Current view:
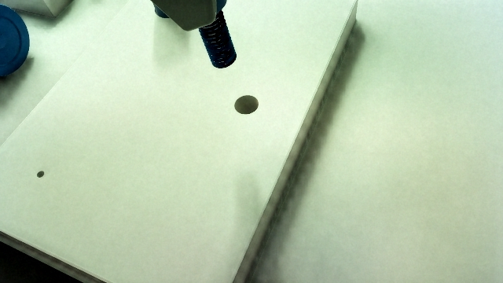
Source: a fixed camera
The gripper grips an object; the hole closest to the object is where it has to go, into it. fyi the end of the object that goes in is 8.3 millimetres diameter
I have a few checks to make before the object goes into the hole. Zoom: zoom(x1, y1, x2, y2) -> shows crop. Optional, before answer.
zoom(150, 0, 320, 170)
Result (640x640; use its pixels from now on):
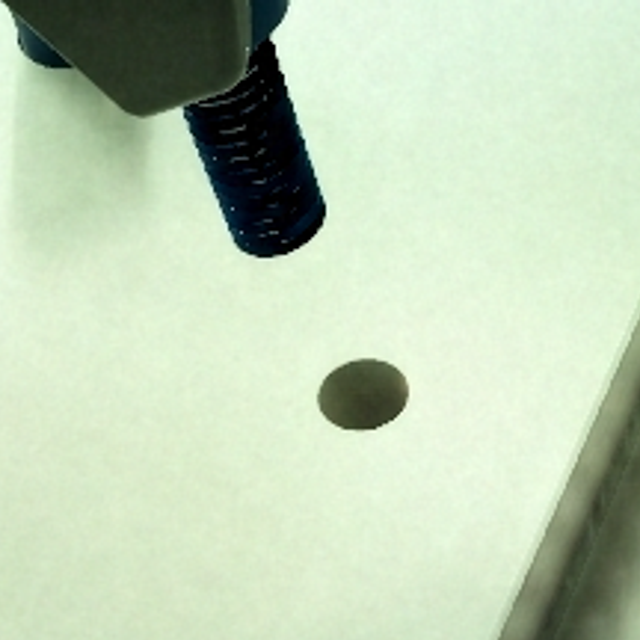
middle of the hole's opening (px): (363, 393)
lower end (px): (280, 225)
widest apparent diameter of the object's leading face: 99 px
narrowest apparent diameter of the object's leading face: 64 px
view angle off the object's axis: 50.0°
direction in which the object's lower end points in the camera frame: [0.20, 0.58, 0.79]
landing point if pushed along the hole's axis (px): (328, 429)
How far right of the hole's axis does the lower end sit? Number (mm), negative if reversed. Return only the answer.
-4.1
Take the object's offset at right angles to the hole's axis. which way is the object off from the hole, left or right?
left
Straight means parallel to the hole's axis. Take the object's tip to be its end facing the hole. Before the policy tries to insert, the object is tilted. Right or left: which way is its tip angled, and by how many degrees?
Right, 4.2 degrees
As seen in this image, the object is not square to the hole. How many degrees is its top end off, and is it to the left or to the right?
4.2 degrees, to the left
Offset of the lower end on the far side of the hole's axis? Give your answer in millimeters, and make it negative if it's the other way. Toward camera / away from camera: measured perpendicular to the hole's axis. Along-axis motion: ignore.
-3.5
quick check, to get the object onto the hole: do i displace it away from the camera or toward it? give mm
away from the camera, 3.5 mm
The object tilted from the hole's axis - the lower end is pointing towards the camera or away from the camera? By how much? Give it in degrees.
3.0° towards
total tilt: 5.2°
